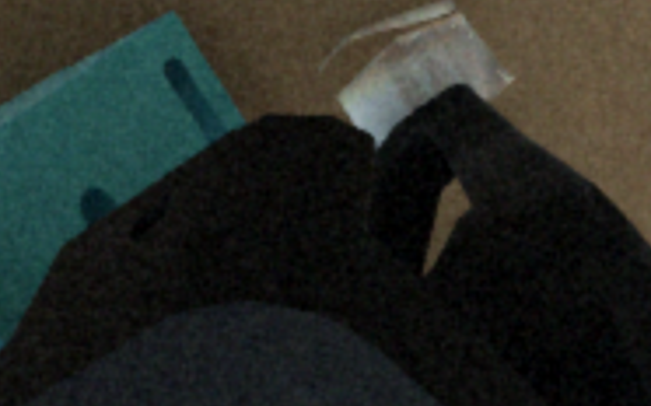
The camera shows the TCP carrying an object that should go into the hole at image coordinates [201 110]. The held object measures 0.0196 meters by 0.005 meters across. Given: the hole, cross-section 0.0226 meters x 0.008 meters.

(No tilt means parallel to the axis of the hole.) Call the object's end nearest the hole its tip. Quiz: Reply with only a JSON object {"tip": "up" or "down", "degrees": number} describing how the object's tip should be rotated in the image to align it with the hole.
{"tip": "up", "degrees": 4.8}
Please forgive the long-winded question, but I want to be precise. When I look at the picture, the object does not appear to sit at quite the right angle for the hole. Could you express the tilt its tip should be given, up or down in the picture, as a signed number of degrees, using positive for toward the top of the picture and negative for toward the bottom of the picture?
+4.8°
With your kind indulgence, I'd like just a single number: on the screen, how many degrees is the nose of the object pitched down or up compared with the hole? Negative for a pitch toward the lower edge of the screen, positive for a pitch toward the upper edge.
-4.8°
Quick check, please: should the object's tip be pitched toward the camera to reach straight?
No
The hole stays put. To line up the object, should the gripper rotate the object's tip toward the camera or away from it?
Rotate the tip 13.8° away from the camera.
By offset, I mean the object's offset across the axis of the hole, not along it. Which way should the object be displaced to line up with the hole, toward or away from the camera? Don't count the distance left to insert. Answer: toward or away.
away
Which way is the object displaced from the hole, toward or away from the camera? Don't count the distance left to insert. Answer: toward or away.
toward
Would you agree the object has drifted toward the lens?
Yes
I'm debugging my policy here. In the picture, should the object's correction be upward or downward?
Upward
